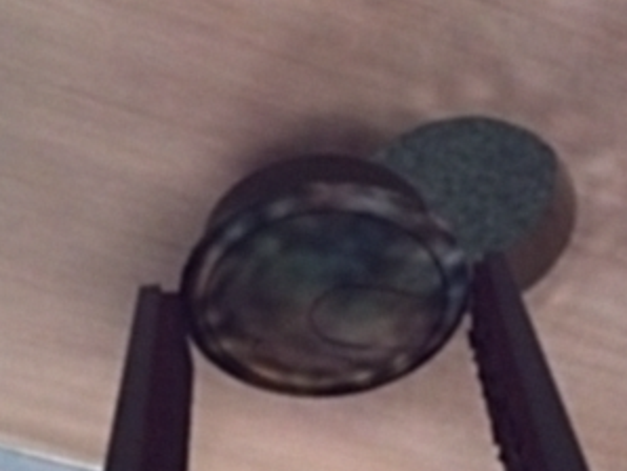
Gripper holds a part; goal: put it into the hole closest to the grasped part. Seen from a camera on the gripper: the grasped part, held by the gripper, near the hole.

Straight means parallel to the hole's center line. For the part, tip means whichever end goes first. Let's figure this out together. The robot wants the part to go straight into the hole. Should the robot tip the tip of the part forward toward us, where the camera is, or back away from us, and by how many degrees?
Back away from us, 6.5 degrees.
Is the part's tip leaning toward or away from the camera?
It's leaning toward the camera.
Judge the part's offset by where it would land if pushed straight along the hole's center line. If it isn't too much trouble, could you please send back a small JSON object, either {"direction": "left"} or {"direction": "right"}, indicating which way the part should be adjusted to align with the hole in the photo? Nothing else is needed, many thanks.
{"direction": "right"}
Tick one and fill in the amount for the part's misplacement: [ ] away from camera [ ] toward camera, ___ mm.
Toward camera, 5.9 mm
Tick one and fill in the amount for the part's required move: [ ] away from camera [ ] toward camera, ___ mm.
Away from camera, 5.9 mm
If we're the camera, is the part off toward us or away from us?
toward us
